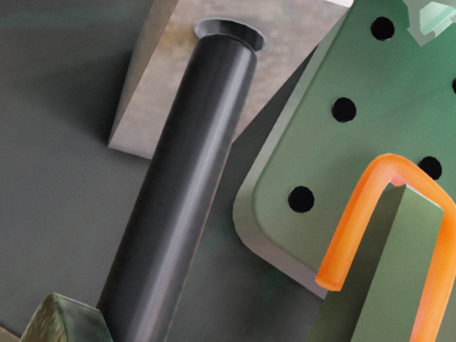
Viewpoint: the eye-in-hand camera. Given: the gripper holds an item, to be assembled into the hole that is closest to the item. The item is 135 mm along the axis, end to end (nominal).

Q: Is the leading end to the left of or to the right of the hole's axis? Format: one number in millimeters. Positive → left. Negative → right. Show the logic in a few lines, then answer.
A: Leading end at [229, 47], hole at [229, 36]
Gap along the axis ≈ 0.9 mm
Pushed straight in, it lands at [230, 42]
Its miss has a component of 2.0 px right
Scale that way ≈ 6.03 px/mm
Offset = 2.0 / 6.03 = 0.3 mm
Answer: -0.3
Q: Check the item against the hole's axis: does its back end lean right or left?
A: left
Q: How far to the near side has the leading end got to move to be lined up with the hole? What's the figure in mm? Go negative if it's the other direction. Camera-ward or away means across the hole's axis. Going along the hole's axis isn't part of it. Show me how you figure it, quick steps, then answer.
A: Leading end at [229, 47], hole at [229, 36]
Gap along the axis ≈ 0.9 mm
Pushed straight in, it lands at [230, 42]
Its miss has a component of 5.9 px to the far side
Scale that way ≈ 2.66 px/mm
Offset = 5.9 / 2.66 = 2.2 mm
Answer: 2.2
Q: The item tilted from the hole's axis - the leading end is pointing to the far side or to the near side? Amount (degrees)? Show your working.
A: If it were straight, the item would be seen about 64° from end-on
It's seen about 59° from end-on
Its back end leans 64 - 59 = 5° to the near side, so its leading end points to the far side
Answer: far side, 5°
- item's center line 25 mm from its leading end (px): [182, 178]
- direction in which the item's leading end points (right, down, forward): [0.31, -0.81, 0.50]
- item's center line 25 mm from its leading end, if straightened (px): [197, 188]
